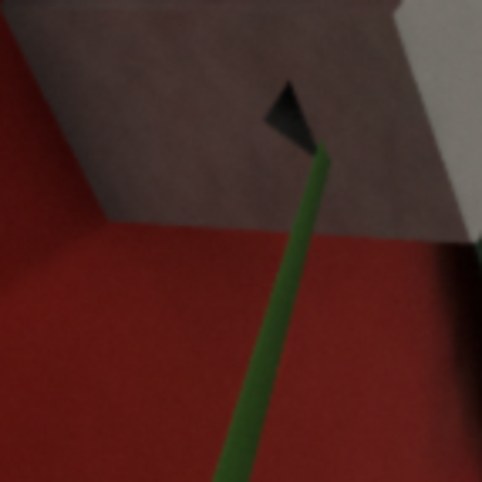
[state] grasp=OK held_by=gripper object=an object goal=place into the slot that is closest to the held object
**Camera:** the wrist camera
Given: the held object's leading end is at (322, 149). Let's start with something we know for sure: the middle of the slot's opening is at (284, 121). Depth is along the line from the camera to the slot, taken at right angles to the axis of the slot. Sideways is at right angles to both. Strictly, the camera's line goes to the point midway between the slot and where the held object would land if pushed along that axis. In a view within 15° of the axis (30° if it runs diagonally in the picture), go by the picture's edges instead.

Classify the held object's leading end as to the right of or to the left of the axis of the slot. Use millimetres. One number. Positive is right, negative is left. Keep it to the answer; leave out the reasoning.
3
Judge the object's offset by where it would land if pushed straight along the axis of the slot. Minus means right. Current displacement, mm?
-3 mm
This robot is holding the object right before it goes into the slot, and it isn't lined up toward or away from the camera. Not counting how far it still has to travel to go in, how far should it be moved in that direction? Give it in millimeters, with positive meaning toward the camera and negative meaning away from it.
-4 mm
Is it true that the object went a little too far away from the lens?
No
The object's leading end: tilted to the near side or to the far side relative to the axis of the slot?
Far side
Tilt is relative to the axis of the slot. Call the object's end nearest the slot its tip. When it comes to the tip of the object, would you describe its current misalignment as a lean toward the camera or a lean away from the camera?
Away
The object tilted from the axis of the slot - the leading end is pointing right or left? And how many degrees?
Left, 9°
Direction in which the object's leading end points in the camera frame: [0.12, -0.78, 0.61]
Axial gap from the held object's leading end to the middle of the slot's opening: 4 mm
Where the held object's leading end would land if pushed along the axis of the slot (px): (344, 110)
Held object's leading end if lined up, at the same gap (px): (262, 159)
